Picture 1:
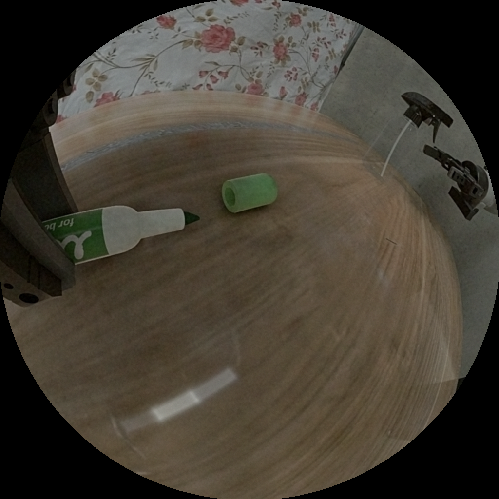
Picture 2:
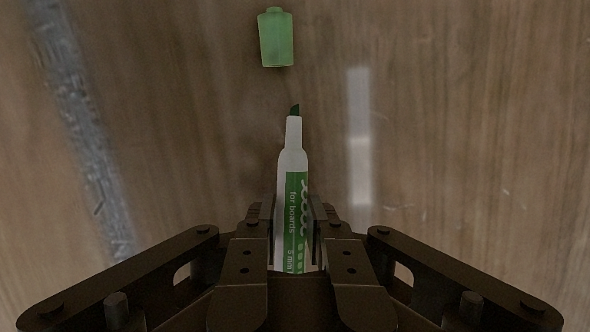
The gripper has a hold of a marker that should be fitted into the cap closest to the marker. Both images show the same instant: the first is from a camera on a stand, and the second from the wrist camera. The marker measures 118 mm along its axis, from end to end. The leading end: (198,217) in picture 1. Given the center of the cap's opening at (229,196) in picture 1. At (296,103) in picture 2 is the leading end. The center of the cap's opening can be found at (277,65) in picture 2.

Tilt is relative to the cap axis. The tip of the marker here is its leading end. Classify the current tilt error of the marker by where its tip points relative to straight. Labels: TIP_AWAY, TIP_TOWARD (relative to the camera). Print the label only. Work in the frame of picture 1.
TIP_AWAY

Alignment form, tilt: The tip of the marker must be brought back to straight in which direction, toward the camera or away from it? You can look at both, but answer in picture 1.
The tip must be brought back 5° toward the camera.

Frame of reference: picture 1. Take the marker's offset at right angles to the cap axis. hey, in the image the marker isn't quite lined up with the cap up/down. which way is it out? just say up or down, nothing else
down

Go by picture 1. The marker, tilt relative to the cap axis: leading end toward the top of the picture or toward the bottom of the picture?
down

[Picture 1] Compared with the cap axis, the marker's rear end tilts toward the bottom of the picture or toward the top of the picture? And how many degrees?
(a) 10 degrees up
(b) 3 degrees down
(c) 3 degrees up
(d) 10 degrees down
a

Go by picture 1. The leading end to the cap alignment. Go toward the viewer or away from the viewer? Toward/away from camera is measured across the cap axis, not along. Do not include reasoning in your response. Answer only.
away

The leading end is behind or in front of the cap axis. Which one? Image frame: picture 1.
in front

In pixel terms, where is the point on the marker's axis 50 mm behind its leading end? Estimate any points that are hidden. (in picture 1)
(69,241)

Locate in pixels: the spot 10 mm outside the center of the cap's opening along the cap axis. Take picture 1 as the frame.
(210,202)

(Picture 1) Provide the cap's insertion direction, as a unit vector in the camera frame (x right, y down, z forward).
[0.80, -0.36, 0.48]

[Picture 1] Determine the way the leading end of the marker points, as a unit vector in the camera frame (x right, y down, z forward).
[0.78, -0.20, 0.60]

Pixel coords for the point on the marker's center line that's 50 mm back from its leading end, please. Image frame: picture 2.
(293,197)

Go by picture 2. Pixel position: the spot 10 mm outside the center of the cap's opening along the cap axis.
(279,85)

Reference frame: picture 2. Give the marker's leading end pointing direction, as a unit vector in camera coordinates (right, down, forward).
[0.03, -1.00, -0.10]

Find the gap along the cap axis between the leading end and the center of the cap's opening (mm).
19.5 mm

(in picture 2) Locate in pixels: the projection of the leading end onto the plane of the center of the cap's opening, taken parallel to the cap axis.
(294,64)

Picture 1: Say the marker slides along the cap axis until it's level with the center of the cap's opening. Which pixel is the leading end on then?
(240,204)

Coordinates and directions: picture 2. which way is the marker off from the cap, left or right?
right

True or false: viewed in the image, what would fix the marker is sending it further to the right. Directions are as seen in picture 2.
False

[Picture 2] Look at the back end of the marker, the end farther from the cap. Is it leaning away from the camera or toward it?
Toward it
